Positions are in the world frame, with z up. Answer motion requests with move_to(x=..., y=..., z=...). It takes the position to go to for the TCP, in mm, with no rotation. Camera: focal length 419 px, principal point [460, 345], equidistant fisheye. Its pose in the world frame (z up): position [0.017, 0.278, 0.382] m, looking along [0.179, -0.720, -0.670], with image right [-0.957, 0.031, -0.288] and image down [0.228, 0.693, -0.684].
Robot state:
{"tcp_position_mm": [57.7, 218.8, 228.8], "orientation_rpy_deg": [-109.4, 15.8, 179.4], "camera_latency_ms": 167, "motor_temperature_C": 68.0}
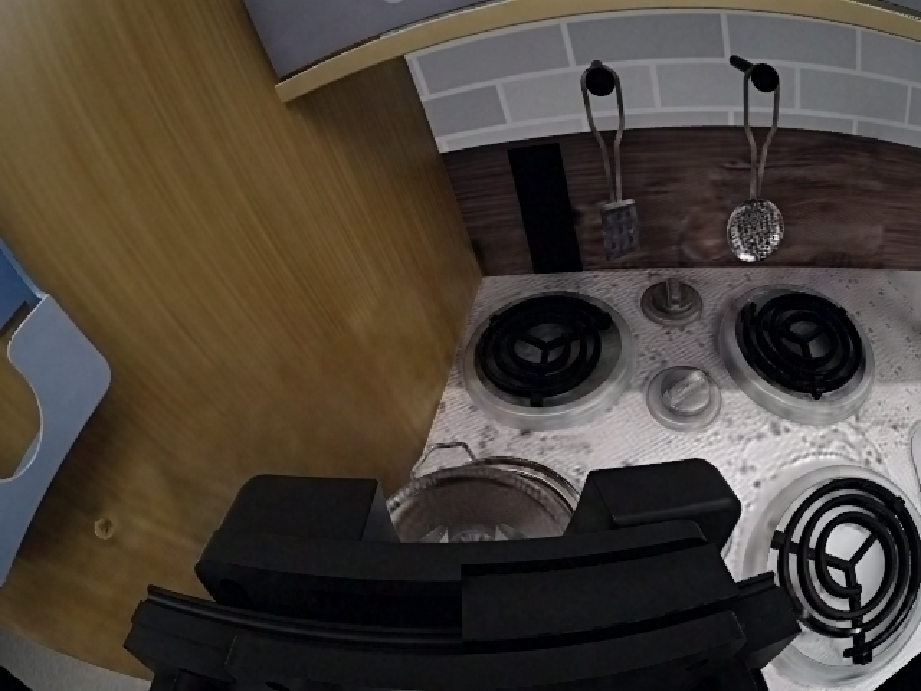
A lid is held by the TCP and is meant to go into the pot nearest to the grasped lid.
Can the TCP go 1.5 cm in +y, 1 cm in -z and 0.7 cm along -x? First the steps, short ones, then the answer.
Now at [57.7, 218.8, 228.8]
Move by [-7.0, 15.0, -10.0]
x: 57.7 - 7.0 = 50.7
y: 218.8 + 15.0 = 233.8
z: 228.8 - 10.0 = 218.8
=> move_to(x=50.7, y=233.8, z=218.8)
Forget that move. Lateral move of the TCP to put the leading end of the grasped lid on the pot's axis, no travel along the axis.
move_to(x=55.6, y=205.5, z=228.8)
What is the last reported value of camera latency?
167 ms
